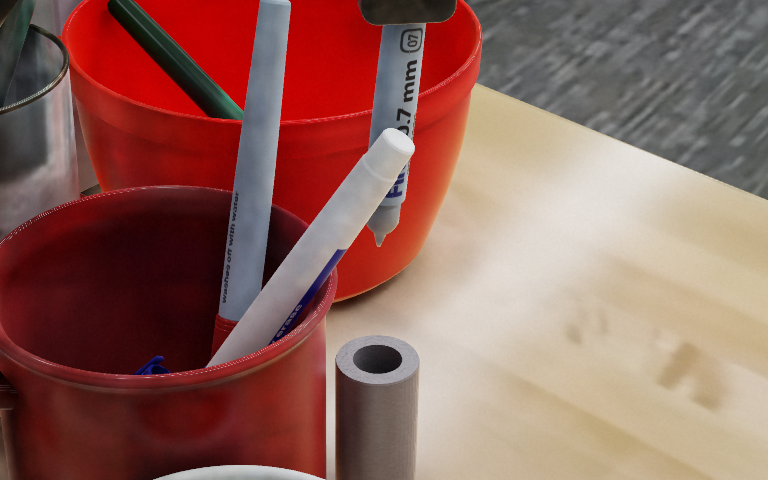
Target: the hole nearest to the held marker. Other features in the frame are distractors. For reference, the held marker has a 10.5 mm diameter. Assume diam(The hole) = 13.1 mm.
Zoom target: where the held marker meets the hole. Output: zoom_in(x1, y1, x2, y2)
zoom_in(250, 140, 510, 400)
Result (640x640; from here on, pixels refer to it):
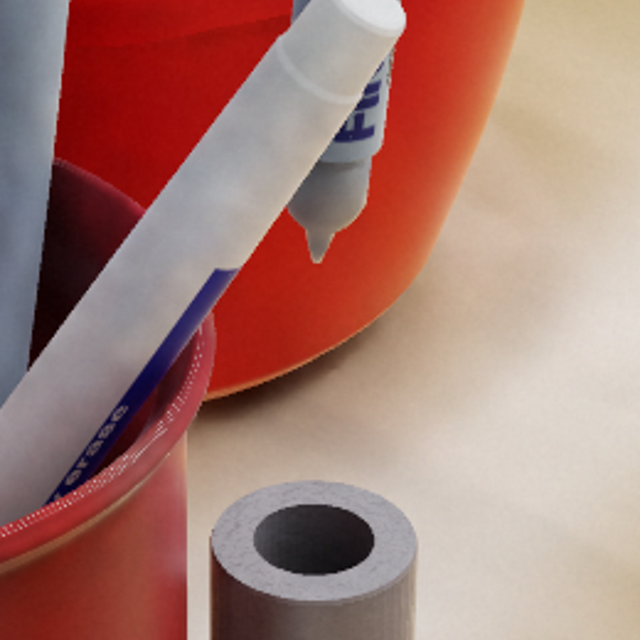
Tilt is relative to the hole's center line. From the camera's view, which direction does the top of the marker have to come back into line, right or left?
Left
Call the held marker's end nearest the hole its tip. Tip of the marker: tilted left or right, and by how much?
Left by 5°
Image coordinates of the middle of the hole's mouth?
(313, 539)
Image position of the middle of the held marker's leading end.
(316, 260)
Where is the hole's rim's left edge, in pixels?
(252, 538)
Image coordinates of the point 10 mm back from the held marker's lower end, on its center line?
(326, 178)
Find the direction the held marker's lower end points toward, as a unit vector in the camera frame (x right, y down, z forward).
[-0.10, 0.84, 0.53]
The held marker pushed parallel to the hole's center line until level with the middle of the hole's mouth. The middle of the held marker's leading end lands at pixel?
(311, 538)
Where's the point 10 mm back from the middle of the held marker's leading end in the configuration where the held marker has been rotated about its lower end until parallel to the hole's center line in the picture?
(318, 176)
